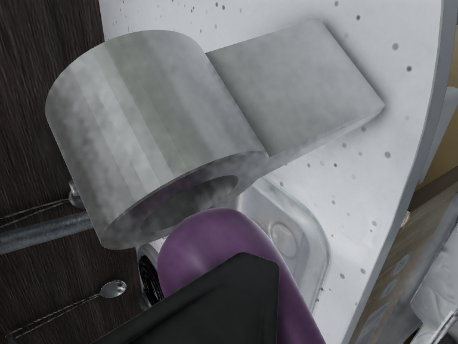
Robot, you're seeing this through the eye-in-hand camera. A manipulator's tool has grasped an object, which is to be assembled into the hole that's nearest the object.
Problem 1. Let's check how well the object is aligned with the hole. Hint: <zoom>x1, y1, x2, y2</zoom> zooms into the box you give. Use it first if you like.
<zoom>40, 80, 280, 320</zoom>
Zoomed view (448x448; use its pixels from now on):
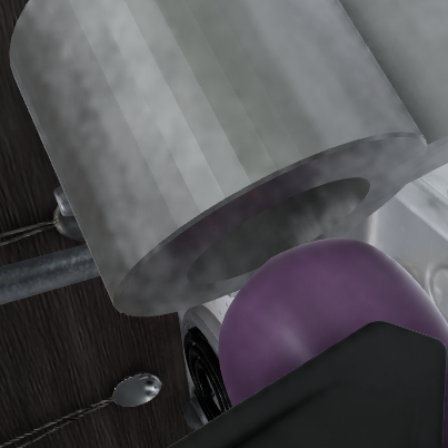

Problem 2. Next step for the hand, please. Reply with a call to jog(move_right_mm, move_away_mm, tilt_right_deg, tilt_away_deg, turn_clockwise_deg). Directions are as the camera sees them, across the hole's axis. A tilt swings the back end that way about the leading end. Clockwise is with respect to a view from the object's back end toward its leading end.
jog(3.5, 9.7, -5, -2, 0)
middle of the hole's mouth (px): (282, 233)
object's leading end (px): (273, 256)
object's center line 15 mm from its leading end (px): (318, 328)
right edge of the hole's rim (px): (370, 186)
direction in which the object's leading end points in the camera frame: [-0.55, -0.80, 0.23]
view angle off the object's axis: 79°

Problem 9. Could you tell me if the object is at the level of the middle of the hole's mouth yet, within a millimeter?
no
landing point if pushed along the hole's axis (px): (259, 230)
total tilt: 5°
